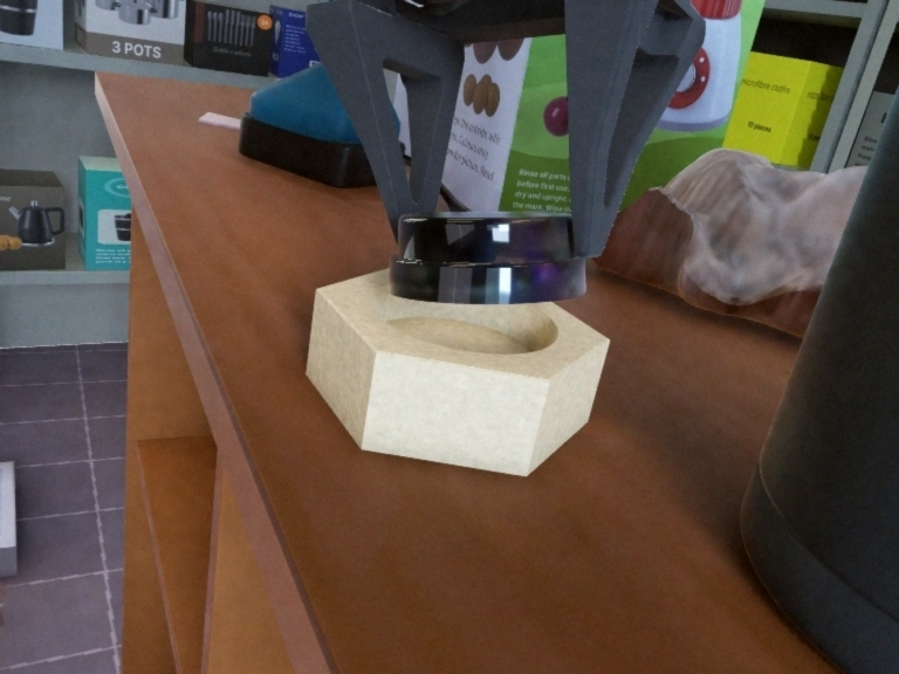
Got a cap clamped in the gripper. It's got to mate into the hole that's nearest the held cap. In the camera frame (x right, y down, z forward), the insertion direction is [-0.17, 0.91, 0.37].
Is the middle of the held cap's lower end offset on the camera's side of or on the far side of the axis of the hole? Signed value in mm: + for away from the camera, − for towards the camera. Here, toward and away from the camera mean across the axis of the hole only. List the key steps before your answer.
Lower end at [486, 289], hole at [464, 313]
Gap along the axis ≈ 12.6 mm
Pushed straight in, it lands at [479, 326]
Its miss has a component of 9.7 px towards the camera
Scale that way ≈ 1.05 px/mm
Offset = 9.7 / 1.05 = 9.2 mm
So: -9.2
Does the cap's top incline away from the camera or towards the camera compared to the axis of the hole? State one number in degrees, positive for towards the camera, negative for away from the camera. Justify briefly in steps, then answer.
If it were straight, the cap would be seen about 72° from end-on
It's seen about 82° from end-on
Its top leans 82 - 72 = 10° away from the camera, so its lower end points towards the camera
So: -10
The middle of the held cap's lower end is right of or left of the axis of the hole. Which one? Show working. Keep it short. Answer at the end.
Lower end at [486, 289], hole at [464, 313]
Gap along the axis ≈ 12.6 mm
Pushed straight in, it lands at [479, 326]
Its miss has a component of 16.8 px right
Scale that way ≈ 3.04 px/mm
Offset = 16.8 / 3.04 = 5.5 mm
So: Right
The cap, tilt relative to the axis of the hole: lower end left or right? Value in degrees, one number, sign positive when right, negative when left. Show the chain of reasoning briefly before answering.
Lower end at [486, 289]
20 mm back along its center line: [486, 226]
If it were straight, that would be at [498, 229]
The difference has a component of 12.4 px left
At about 3.22 px/mm, that's 12.4 / 3.22 = 3.9 mm
Its top leans asin(3.9 / 20) = 11° that way, so its lower end points right
So: 11
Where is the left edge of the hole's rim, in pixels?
[371, 294]
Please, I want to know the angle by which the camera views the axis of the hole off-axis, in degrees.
70 deg
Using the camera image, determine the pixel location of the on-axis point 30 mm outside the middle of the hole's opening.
[481, 227]
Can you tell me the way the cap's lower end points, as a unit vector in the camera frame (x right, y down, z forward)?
[0.00, 0.98, 0.19]
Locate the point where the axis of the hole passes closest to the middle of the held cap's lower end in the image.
[471, 278]
